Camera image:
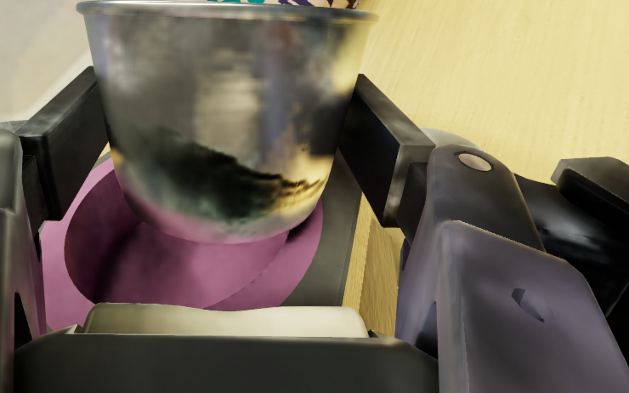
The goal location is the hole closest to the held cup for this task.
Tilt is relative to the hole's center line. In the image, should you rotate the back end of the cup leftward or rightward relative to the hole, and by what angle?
Leftward, 11°

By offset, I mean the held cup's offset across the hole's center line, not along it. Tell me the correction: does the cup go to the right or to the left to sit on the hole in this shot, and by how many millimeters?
To the left, 12.5 millimeters

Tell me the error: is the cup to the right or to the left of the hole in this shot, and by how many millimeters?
To the right, 12.5 millimeters

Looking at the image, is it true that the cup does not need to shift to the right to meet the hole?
Yes

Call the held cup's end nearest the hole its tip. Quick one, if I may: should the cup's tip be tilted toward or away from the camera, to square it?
Away

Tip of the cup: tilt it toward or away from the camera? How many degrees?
Away, 10°

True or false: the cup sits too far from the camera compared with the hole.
False

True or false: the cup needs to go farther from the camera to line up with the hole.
True

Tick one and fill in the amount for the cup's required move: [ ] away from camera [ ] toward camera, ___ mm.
Away from camera, 6.8 mm
